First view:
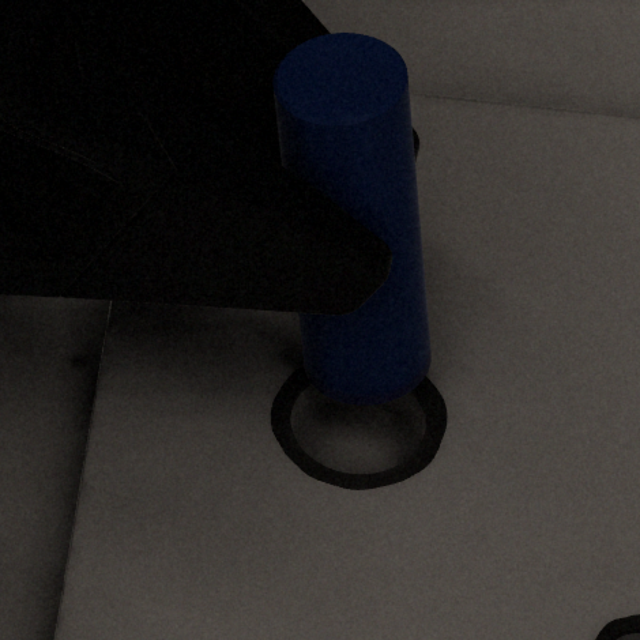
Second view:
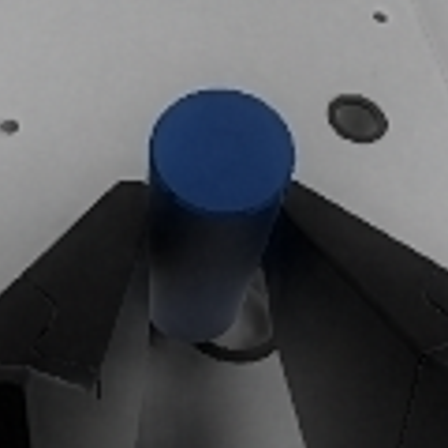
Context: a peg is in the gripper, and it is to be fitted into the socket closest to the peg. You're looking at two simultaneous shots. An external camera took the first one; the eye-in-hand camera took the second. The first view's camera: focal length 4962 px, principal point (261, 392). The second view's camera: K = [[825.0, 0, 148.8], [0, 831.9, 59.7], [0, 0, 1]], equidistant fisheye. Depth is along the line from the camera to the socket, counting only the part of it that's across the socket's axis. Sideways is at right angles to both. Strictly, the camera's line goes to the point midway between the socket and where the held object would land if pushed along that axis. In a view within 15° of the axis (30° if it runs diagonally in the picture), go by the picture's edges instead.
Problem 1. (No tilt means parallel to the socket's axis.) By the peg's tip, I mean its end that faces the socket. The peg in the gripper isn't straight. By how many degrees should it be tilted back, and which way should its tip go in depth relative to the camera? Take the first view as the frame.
5°, tip away from the camera
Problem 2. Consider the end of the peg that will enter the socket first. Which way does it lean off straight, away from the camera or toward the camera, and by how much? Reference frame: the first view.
Toward the camera, 5°
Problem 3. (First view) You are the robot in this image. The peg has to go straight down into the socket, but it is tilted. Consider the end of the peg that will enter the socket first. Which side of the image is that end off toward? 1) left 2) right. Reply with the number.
2
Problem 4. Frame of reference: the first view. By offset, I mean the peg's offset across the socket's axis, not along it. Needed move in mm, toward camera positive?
7 mm
